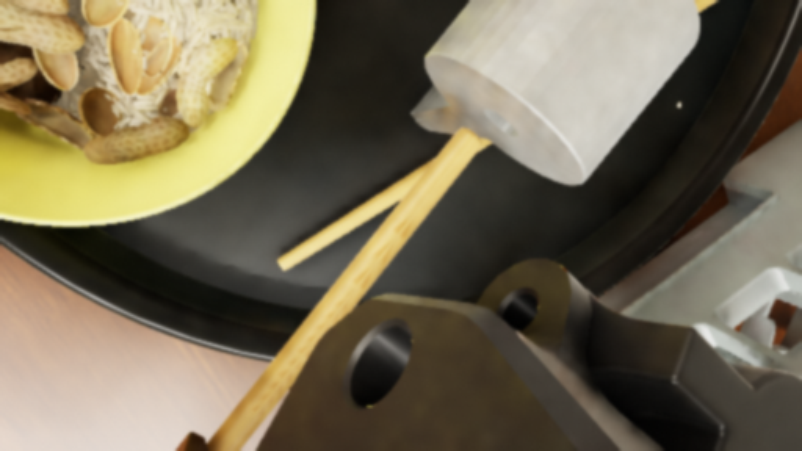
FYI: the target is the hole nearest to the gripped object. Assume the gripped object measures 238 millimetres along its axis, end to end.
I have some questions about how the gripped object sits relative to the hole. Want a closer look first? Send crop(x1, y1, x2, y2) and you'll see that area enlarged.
crop(420, 30, 590, 200)
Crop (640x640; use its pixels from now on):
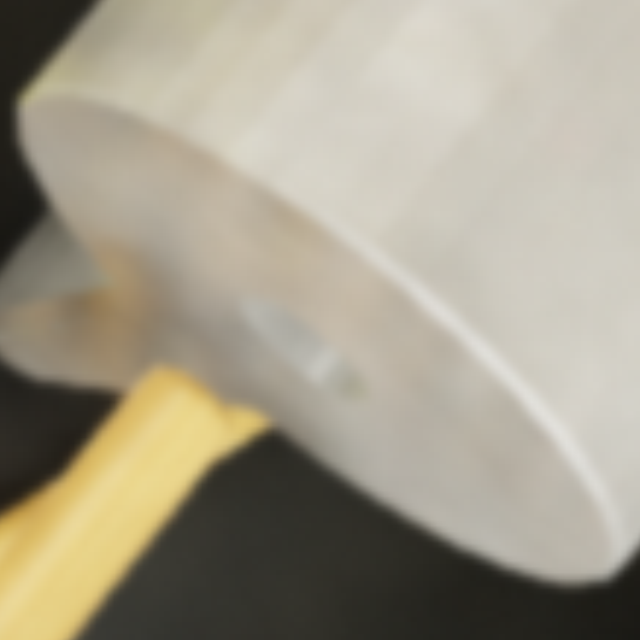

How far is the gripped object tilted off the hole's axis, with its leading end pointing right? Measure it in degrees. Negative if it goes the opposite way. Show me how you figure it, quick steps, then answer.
Leading end at (199,391)
10 mm back along its center line: (106,508)
If it were straight, that would be at (105,507)
The difference has a component of 1.1 px right
At about 14.95 px/mm, that's 1.1 / 14.95 = 0.1 mm
Its tail end leans asin(0.1 / 10) = 1° that way, so its leading end points left
Answer: -1

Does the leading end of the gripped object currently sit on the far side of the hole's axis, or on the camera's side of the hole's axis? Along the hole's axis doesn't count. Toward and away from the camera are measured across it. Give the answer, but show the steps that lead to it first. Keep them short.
Leading end at (199,391), hole at (304,350)
Gap along the axis ≈ 5.6 mm
Pushed straight in, it lands at (251,326)
Its miss has a component of 15.1 px away from the camera
Scale that way ≈ 3.73 px/mm
Offset = 15.1 / 3.73 = 4.0 mm
Answer: Far side
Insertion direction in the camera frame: [0.63, -0.78, 0.00]
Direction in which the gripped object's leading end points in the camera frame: [0.62, -0.78, 0.01]
